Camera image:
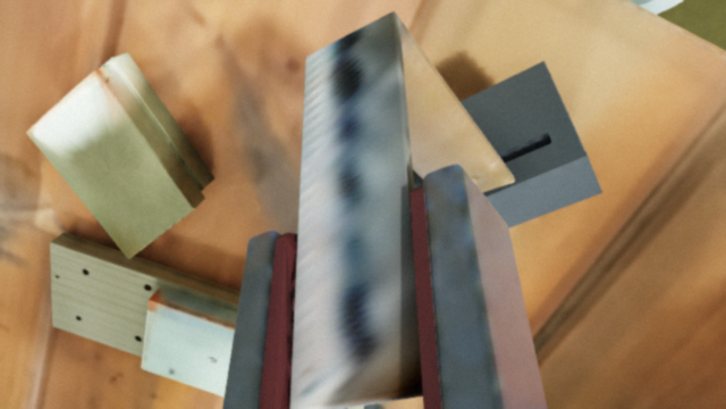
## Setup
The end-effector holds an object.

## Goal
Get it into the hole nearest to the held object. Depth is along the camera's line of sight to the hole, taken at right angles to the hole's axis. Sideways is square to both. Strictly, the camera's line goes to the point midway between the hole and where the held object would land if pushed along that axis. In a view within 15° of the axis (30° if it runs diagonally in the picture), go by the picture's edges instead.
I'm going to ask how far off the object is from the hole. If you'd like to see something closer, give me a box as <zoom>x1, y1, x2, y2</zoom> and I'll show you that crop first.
<zoom>300, 0, 640, 340</zoom>
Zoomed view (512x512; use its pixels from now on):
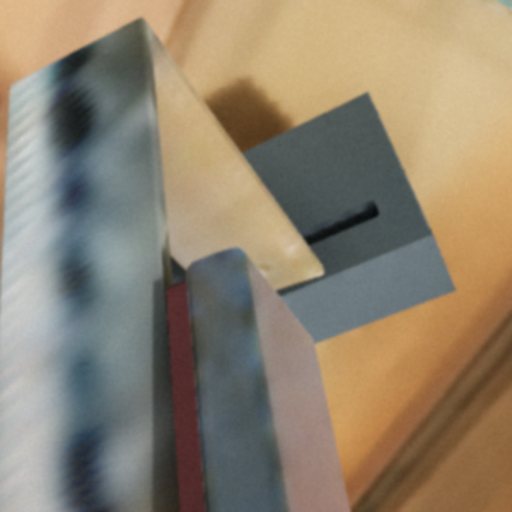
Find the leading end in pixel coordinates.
[271, 287]
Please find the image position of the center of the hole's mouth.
[322, 230]
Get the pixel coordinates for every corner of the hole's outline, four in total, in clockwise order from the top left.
[269, 244], [373, 199], [380, 215], [274, 260]
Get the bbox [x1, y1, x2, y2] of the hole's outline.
[269, 199, 380, 260]
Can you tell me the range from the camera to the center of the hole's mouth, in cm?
15.6 cm
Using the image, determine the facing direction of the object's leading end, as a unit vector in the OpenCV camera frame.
[0.53, 0.44, 0.73]
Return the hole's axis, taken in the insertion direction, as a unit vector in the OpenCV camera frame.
[0.51, 0.44, 0.74]
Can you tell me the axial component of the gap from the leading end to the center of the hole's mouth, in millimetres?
5.9 mm
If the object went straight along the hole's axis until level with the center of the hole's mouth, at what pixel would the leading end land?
[283, 302]
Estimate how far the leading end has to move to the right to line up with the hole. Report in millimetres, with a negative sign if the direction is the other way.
13.0
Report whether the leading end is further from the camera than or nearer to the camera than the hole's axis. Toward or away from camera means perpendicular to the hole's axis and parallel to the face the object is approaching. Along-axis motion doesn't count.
nearer
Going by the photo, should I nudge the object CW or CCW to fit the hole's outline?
Nudge it 6° CCW.
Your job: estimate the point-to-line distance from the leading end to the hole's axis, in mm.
15.6 mm
